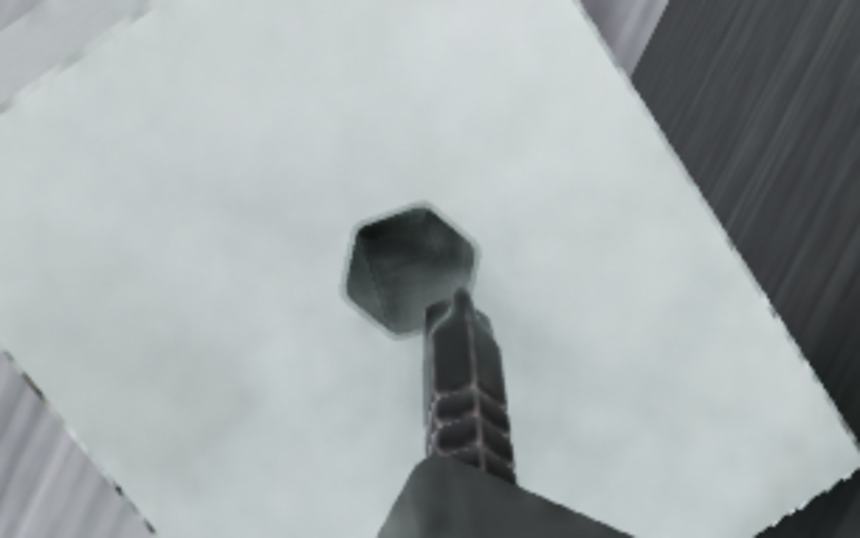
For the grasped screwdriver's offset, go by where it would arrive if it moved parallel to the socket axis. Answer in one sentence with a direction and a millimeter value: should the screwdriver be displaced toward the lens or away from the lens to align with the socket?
It should be displaced 1.2 mm away from the lens.
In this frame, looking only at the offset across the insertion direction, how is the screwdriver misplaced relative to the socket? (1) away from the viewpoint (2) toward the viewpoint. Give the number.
2
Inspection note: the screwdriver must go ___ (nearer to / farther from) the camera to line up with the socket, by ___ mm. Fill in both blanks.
Farther from, 1.2 mm
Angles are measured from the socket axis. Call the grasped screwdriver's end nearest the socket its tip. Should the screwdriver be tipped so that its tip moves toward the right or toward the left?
Its tip should move toward the left.
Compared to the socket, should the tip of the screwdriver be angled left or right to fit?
Left.
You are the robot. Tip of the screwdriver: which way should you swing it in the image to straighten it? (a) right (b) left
b
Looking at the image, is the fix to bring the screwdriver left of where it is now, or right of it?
The fix is to bring it left.
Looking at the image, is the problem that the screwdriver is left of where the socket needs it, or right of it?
It's right of it.
